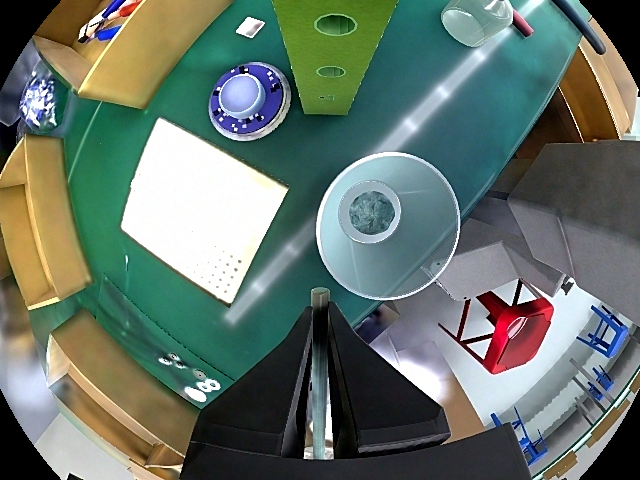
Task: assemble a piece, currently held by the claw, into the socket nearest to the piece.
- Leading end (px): (320, 289)
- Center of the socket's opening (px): (331, 72)
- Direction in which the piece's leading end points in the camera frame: [0.01, -0.99, -0.14]
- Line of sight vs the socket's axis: 65°
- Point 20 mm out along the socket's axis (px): (330, 115)
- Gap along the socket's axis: 94.6 mm
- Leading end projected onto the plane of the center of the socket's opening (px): (325, 71)

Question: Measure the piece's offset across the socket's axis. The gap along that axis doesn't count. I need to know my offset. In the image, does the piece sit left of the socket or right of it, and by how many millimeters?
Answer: Left of it, 2.3 mm

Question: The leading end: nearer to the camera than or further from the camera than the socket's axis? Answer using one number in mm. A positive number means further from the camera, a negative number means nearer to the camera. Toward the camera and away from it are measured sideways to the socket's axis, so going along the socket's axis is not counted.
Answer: -0.1

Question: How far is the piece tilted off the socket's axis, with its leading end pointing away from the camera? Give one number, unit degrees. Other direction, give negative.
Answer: 7

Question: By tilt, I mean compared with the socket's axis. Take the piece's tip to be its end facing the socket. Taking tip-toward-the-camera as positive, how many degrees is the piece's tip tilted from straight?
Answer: -7 degrees

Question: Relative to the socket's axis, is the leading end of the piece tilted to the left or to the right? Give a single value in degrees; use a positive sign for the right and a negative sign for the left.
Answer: -1
